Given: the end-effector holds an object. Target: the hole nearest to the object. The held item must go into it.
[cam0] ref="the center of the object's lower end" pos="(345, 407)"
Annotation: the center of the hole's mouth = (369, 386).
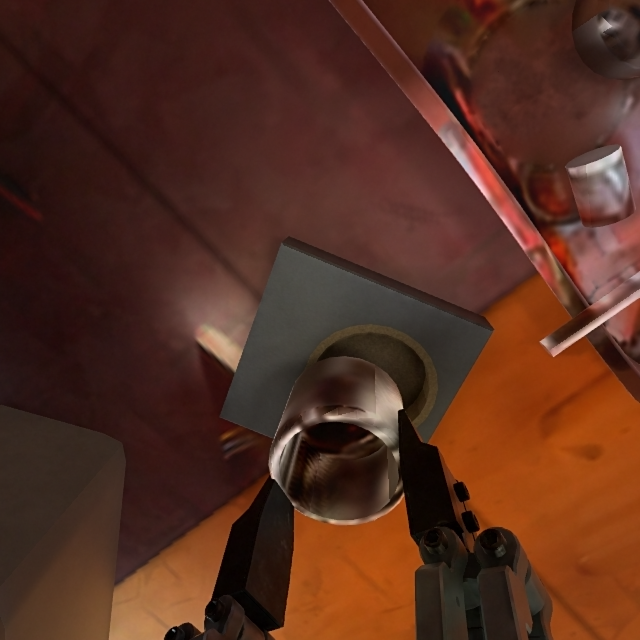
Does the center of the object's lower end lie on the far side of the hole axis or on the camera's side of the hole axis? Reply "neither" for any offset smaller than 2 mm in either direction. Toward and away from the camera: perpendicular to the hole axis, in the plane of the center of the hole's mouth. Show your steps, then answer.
Leading end at (345, 407), hole at (369, 386)
Gap along the axis ≈ 2.8 mm
Pushed straight in, it lands at (345, 404)
Its miss has a component of 19.6 px away from the camera
Scale that way ≈ 1.89 px/mm
Offset = 19.6 / 1.89 = 10.4 mm
Answer: far side
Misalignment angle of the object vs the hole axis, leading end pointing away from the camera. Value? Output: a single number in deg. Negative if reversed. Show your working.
Leading end at (345, 407)
30 mm back along its center line: (340, 446)
If it were straight, that would be at (341, 446)
The difference has a component of 0.1 px away from the camera
At about 2.1 px/mm, that's 0.1 / 2.1 = 0.0 mm
Its back end leans asin(0.0 / 30) = 0° that way
Answer: 0
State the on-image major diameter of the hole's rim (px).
119 px
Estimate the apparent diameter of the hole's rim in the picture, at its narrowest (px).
104 px
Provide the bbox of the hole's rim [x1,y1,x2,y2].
[310, 332, 429, 436]
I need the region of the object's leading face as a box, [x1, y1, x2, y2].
[289, 356, 403, 455]
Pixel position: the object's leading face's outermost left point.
(289, 403)
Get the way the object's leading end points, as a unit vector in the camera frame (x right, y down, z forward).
[0.12, -0.33, 0.93]
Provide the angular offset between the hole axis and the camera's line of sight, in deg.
28 degrees
